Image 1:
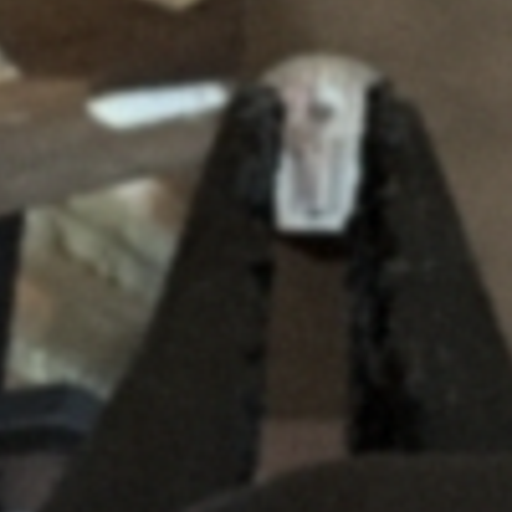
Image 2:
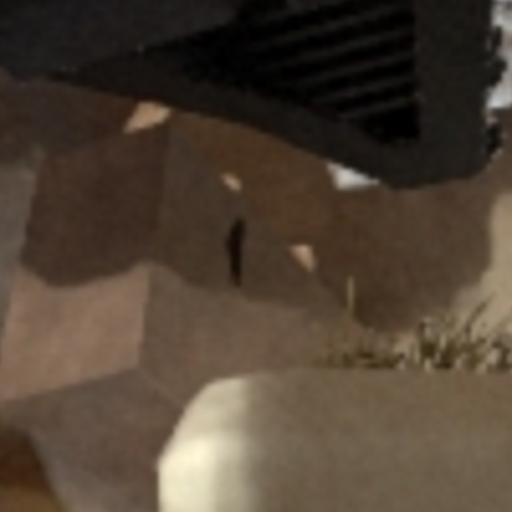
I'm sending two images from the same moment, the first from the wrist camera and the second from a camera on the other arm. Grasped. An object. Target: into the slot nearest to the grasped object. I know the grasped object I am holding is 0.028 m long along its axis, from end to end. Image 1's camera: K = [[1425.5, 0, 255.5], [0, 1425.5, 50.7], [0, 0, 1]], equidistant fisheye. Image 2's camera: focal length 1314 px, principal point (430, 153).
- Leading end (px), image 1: (311, 226)
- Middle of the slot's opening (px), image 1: (329, 244)
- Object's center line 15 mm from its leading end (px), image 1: (317, 144)
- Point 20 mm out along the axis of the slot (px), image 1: (339, 170)
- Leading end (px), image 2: (337, 167)
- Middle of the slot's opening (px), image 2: (234, 247)
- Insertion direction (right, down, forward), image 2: [-0.92, 0.26, 0.30]
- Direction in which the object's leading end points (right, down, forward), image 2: [-0.96, 0.20, 0.21]
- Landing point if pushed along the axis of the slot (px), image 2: (209, 204)
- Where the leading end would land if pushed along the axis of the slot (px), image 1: (301, 312)
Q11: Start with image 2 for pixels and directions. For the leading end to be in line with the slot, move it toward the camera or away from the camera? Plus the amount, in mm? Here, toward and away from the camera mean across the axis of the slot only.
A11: 4.9 mm away
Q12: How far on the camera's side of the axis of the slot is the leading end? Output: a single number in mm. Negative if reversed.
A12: +4.9
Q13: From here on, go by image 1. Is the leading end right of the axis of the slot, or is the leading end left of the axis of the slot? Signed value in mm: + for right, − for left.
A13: -2.3
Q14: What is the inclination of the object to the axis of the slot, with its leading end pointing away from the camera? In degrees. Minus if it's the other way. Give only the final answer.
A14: -6.6
